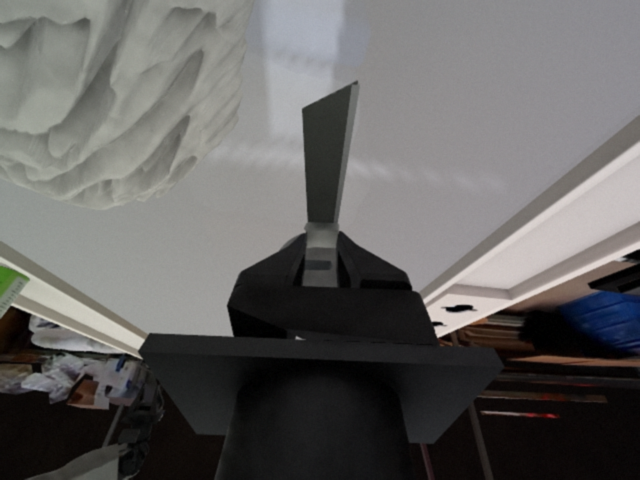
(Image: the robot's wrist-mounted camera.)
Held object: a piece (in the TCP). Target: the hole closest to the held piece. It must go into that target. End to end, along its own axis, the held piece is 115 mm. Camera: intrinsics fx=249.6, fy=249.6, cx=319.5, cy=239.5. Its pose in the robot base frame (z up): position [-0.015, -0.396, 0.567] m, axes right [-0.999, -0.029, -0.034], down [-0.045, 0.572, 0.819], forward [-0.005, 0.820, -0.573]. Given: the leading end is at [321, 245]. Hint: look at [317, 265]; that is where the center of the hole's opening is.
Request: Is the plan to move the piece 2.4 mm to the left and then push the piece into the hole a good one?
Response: Not yet. Tilt the piece's tail end 8 degrees away from the viewer, pivoting on its leading end. Then make that move, and push it straight in.
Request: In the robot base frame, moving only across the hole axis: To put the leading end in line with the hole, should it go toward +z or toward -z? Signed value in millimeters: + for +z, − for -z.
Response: 0.1
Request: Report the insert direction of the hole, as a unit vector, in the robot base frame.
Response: [0.00, 1.00, 0.00]
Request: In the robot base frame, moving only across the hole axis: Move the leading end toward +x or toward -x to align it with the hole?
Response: +x
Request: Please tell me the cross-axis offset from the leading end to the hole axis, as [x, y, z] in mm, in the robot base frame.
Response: [2.5, 0.0, 0.1]
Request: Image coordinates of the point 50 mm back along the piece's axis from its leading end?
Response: [323, 205]
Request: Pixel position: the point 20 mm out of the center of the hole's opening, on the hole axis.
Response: [317, 252]
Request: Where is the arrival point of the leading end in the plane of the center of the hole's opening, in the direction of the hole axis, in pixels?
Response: [320, 265]
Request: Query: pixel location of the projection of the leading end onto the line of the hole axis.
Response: [318, 245]
